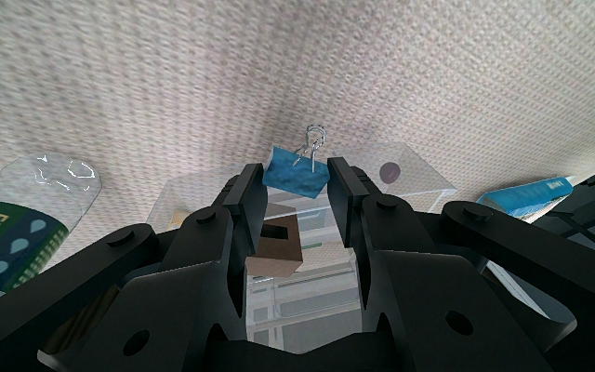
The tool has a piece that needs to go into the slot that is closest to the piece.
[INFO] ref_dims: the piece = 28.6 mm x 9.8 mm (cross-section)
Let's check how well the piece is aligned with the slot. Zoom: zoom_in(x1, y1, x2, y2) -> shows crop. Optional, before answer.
zoom_in(100, 100, 350, 350)
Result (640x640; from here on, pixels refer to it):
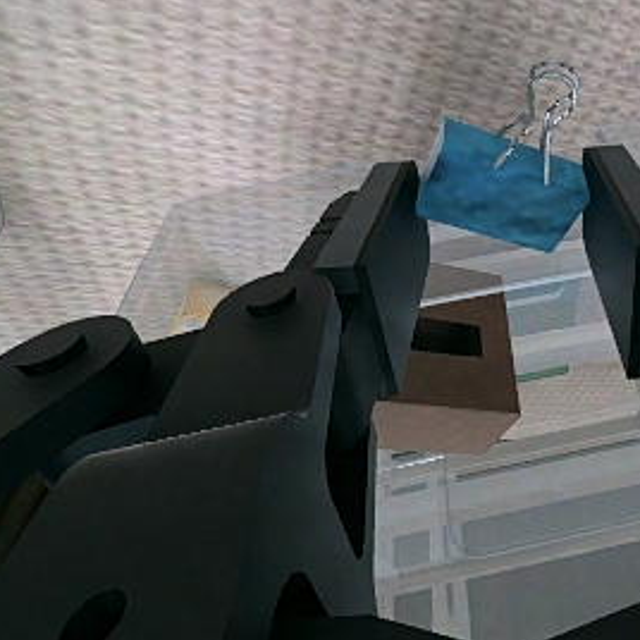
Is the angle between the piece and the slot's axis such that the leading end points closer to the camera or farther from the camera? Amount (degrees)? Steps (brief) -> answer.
If it were straight, the piece would be seen about 52° from end-on
It's seen about 52° from end-on
Its back end leans 52 - 52 = 0°
Final answer: 0°
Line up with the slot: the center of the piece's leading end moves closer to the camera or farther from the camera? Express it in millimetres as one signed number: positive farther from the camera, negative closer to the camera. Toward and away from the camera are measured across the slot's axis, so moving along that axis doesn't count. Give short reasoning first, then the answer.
Leading end at (484,220), slot at (435,335)
Gap along the axis ≈ 65.7 mm
Pushed straight in, it lands at (396,381)
Its miss has a component of 59.6 px closer to the camera
Scale that way ≈ 2.92 px/mm
Offset = 59.6 / 2.92 = 20.4 mm
Final answer: 20.4
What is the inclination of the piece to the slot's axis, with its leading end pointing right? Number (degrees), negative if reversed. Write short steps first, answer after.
Leading end at (484,220)
30 mm back along its center line: (555,93)
If it were straight, that would be at (554,92)
The difference has a component of 1.3 px right
At about 6.19 px/mm, that's 1.3 / 6.19 = 0.2 mm
Its back end leans asin(0.2 / 30) = 0° that way
Final answer: 0
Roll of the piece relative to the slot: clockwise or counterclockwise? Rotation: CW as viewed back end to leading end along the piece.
clockwise
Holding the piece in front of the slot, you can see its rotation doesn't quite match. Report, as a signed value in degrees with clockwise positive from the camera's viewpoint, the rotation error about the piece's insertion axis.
+4 degrees
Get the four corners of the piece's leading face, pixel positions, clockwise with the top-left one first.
(416,185), (545,224), (550,255), (412,216)
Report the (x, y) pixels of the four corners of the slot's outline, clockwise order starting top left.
(388,311), (480,326), (483,359), (385,346)
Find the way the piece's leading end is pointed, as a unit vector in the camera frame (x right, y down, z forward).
[-0.41, 0.69, 0.60]
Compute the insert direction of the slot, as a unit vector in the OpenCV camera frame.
[-0.40, 0.69, 0.60]
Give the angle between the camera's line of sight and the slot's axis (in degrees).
37°
